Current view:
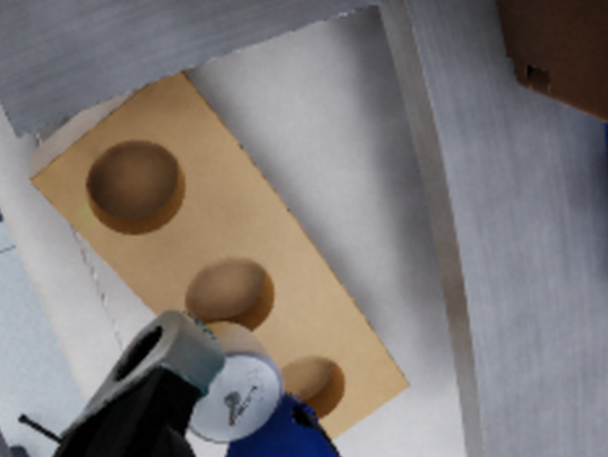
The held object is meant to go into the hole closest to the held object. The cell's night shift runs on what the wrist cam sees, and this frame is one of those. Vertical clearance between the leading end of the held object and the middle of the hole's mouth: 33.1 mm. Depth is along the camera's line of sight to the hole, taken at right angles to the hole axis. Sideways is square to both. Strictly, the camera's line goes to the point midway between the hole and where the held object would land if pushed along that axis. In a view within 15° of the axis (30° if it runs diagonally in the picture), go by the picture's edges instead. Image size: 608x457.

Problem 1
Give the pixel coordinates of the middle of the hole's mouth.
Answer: [230, 299]
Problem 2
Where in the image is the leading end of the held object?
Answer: [215, 367]
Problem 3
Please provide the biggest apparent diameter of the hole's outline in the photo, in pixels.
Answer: 92 px
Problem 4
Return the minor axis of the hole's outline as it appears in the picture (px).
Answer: 80 px
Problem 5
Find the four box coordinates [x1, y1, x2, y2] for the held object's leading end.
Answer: [164, 320, 263, 410]
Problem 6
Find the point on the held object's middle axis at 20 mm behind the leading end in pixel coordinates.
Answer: [240, 412]
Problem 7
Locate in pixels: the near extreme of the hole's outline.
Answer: [215, 260]
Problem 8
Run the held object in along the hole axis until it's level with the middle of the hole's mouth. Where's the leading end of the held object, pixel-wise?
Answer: [192, 303]
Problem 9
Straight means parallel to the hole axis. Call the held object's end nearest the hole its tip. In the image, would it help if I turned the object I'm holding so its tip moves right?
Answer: Yes
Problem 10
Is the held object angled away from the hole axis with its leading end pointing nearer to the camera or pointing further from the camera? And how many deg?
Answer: 0 degrees
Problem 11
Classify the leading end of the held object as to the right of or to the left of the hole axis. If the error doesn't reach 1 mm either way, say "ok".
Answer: Left
